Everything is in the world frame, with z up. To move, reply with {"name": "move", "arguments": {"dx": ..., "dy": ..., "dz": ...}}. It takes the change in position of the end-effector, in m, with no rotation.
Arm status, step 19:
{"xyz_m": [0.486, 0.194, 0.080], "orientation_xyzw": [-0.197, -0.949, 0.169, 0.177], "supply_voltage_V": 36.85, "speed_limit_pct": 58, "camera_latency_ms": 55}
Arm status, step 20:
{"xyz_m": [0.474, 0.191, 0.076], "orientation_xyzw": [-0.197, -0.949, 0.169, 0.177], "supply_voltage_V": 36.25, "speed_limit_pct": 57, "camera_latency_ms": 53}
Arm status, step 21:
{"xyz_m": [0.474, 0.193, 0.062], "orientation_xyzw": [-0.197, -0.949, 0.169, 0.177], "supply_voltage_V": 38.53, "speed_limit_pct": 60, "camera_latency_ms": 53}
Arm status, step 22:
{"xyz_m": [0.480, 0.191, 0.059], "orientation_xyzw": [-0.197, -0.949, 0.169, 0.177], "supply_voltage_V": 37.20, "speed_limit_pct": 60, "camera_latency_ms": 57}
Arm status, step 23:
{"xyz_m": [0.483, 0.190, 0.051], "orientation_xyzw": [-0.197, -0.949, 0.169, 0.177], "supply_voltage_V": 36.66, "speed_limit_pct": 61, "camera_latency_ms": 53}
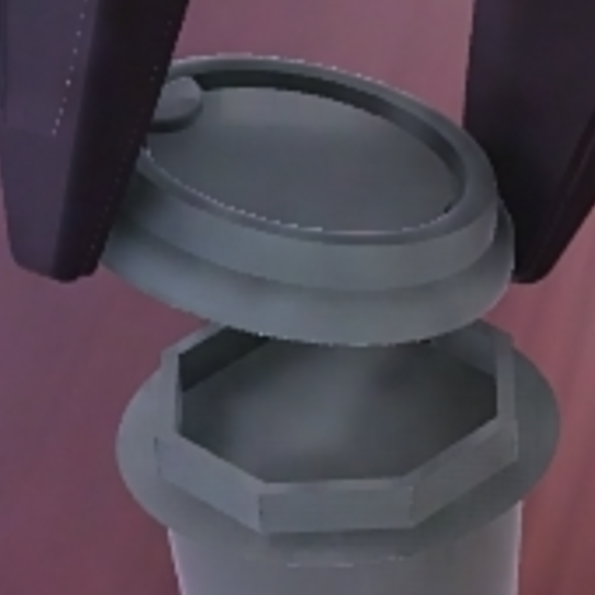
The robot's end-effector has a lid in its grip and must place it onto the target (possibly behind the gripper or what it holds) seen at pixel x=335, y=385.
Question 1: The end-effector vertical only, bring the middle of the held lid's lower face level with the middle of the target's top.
{"name": "move", "arguments": {"dx": 0.000, "dy": 0.000, "dz": -0.014}}
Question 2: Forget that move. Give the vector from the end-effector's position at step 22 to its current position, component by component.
[0.003, -0.001, -0.008]
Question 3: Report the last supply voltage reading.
36.66 V
